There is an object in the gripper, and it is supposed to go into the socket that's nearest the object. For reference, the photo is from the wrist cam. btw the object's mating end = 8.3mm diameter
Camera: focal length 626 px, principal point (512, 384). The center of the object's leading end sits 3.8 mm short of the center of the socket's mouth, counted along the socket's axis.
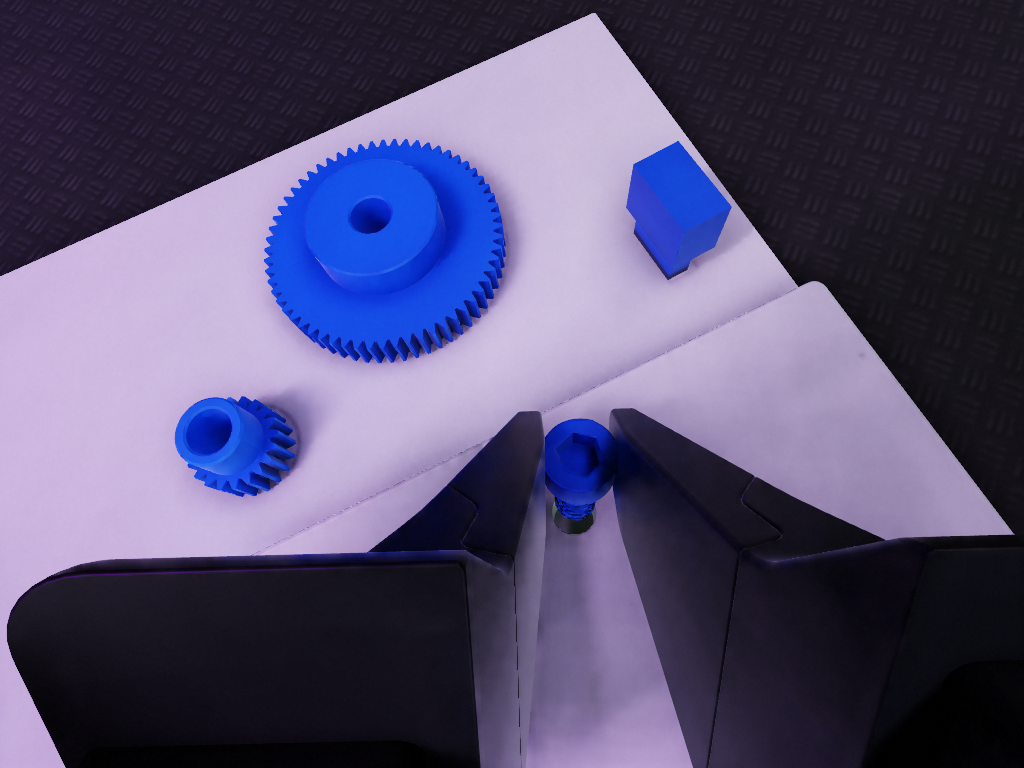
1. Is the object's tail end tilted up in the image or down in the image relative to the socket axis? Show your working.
Bottom at (575, 500)
20 mm back along its center line: (577, 470)
If it were straight, that would be at (575, 482)
The difference has a component of 12.1 px up in the image
At about 5.68 px/mm, that's 12.1 / 5.68 = 2.1 mm
Its tail end leans asin(2.1 / 20) = 6° that way, so its bottom points down in the image
Answer: up
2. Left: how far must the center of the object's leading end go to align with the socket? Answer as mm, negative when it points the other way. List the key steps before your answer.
Bottom at (575, 500), socket at (574, 512)
Gap along the axis ≈ 3.8 mm
Pushed straight in, it lands at (574, 503)
Its miss has a component of 1.2 px right
Scale that way ≈ 4.79 px/mm
Offset = 1.2 / 4.79 = 0.3 mm
Answer: 0.3
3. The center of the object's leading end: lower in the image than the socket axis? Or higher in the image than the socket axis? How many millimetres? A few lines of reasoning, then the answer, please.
Bottom at (575, 500), socket at (574, 512)
Gap along the axis ≈ 3.8 mm
Pushed straight in, it lands at (574, 503)
Its miss has a component of 9.1 px up in the image
Scale that way ≈ 4.82 px/mm
Offset = 9.1 / 4.82 = 1.9 mm
Answer: higher, 1.9 mm
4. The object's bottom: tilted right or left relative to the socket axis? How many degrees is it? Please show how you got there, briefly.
Bottom at (575, 500)
20 mm back along its center line: (577, 470)
If it were straight, that would be at (575, 482)
The difference has a component of 1.6 px right
At about 5.75 px/mm, that's 1.6 / 5.75 = 0.3 mm
Its tail end leans asin(0.3 / 20) = 1° that way, so its bottom points left
Answer: left, 1°
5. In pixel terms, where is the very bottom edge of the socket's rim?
(574, 534)
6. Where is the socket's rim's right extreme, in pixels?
(595, 511)
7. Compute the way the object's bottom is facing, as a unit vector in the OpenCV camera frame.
[0.07, 0.43, 0.90]
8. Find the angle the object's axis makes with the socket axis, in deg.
6°
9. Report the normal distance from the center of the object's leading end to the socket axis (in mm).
1.9 mm
